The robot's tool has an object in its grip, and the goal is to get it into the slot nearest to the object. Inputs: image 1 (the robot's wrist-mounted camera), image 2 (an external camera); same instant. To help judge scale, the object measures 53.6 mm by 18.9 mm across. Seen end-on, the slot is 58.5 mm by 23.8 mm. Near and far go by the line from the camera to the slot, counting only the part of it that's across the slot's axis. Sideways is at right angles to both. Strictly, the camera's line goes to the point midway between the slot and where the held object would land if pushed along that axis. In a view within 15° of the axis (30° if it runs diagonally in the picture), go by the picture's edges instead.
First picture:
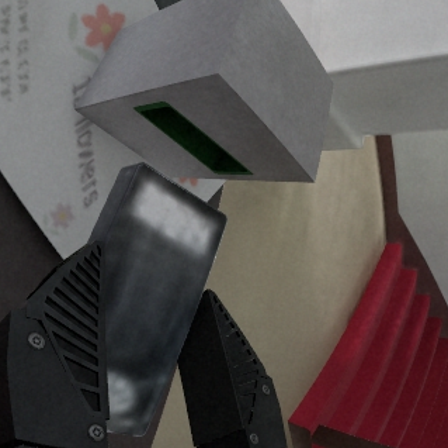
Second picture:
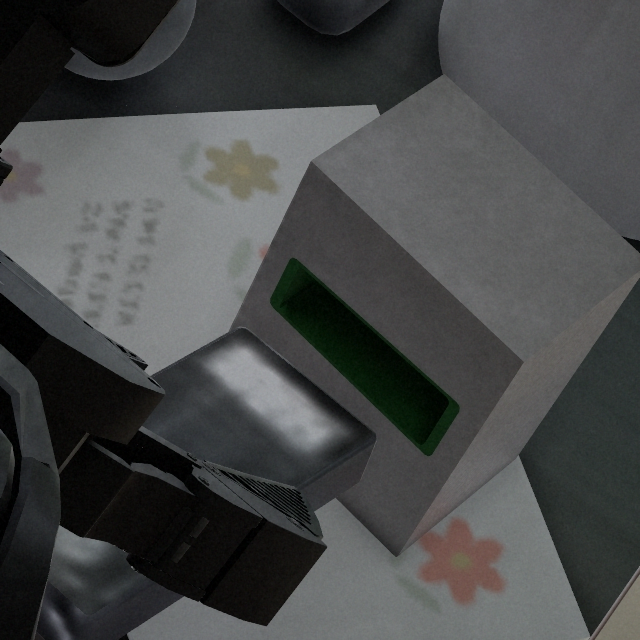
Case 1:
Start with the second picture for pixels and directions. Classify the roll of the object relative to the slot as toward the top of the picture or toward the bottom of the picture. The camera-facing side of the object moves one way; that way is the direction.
up

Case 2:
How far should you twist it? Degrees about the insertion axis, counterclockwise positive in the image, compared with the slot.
-8

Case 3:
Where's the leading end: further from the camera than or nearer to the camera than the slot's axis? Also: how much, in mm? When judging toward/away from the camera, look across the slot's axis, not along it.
0.4 mm further

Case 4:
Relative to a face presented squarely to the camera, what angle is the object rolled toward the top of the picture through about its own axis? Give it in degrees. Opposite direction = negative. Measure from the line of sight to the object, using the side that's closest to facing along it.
+27

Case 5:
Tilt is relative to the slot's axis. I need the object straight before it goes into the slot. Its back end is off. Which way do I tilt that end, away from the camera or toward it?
Away from the camera.

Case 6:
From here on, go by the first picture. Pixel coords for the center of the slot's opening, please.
[197, 143]

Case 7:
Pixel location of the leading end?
[178, 191]

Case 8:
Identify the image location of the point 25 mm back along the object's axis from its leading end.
[158, 241]

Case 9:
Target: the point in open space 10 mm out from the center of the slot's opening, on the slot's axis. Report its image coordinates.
[189, 161]

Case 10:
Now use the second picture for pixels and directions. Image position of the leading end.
[304, 398]

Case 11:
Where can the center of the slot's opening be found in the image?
[362, 353]

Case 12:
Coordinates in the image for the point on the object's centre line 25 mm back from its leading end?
[242, 435]

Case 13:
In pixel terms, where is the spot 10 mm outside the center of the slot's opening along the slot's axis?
[339, 370]

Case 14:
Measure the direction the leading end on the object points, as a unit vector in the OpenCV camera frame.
[0.66, -0.38, 0.65]

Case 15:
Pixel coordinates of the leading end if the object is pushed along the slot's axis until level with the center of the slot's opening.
[362, 355]

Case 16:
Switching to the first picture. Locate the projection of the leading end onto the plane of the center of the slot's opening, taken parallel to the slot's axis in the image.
[196, 143]
